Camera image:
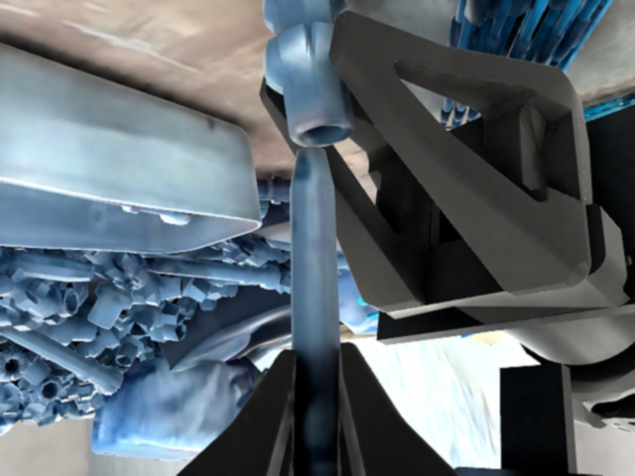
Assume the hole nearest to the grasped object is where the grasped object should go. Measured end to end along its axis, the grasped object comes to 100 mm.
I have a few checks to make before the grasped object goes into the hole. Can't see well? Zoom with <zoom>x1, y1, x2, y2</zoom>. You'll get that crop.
<zoom>190, 120, 390, 320</zoom>
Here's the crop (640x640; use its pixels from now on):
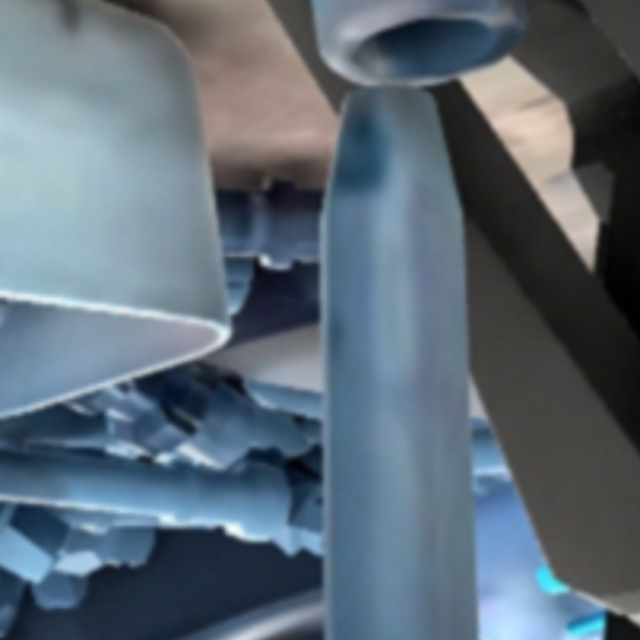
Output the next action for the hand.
Tilt the grasped object's rear end 6 deg right, pivoting on its leading end. Shift the grasped object 3.3 mm right and 3.6 mm toward the camera. Then guide it straight in.
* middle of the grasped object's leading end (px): [388, 100]
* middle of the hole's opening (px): [425, 48]
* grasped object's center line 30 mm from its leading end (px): [399, 503]
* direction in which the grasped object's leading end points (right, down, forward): [-0.03, -0.98, 0.21]
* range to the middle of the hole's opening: 12.5 cm
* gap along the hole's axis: 2.2 mm
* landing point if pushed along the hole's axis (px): [384, 73]
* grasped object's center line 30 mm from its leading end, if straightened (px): [446, 500]
